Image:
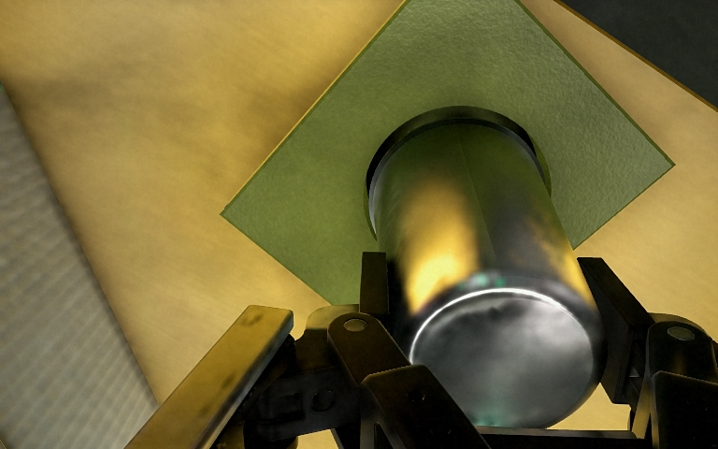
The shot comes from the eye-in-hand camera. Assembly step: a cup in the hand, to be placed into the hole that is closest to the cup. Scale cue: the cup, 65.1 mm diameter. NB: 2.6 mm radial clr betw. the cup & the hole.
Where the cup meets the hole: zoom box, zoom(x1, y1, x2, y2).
zoom(230, 29, 650, 449)
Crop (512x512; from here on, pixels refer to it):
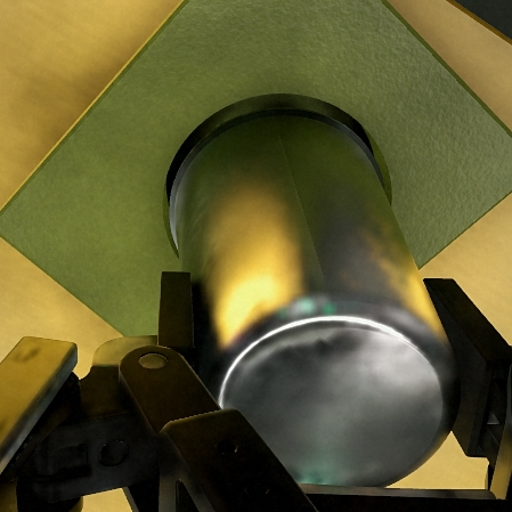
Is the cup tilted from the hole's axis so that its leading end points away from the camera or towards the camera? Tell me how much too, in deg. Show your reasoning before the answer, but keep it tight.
If it were straight, the cup would be seen about 21° from end-on
It's seen about 26° from end-on
Its tail end leans 26 - 21 = 5° away from the camera, so its leading end points towards the camera
So: 5 deg towards
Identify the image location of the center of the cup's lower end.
(275, 210)
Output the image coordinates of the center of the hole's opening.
(275, 207)
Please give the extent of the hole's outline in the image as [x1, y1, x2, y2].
[162, 93, 391, 307]
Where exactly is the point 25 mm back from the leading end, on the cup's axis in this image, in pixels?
(286, 249)
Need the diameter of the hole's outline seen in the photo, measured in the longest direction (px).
230
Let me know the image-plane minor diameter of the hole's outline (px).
212
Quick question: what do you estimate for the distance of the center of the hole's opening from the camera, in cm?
22.4 cm
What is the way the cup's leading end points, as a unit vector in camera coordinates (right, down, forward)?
[0.03, -0.46, 0.89]
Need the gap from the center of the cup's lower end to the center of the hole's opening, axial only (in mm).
3.6
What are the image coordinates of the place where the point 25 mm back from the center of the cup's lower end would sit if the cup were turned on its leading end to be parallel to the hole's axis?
(284, 242)
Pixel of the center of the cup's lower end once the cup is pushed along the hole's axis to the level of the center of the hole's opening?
(274, 206)
